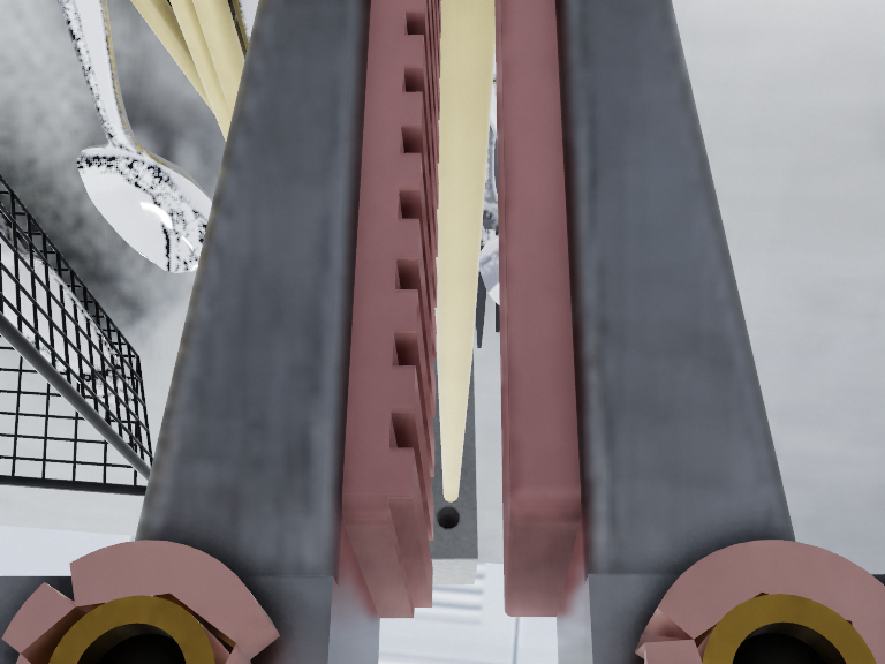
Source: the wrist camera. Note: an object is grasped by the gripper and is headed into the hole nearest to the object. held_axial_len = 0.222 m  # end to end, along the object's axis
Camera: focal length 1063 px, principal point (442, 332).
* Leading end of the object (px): (450, 495)
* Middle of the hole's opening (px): (448, 517)
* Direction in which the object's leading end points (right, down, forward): [0.00, 0.37, 0.93]
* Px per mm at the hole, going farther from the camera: 3.5
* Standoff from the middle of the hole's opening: 13 mm
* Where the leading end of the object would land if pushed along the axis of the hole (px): (450, 509)
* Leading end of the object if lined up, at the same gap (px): (448, 504)
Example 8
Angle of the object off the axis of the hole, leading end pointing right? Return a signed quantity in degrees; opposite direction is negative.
0
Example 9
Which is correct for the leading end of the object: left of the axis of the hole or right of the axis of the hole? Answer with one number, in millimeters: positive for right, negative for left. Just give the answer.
0
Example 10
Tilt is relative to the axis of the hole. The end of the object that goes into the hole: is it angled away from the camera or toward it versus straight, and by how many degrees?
Away from the camera, 4°
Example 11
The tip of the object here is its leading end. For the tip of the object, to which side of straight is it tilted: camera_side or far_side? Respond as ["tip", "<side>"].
["tip", "far_side"]
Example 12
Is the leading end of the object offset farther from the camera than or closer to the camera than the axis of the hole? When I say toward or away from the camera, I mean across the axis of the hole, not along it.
Farther
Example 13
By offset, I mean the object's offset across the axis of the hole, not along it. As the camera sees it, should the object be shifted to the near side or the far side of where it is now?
the near side
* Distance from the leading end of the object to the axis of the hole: 2 mm
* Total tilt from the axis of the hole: 4 degrees
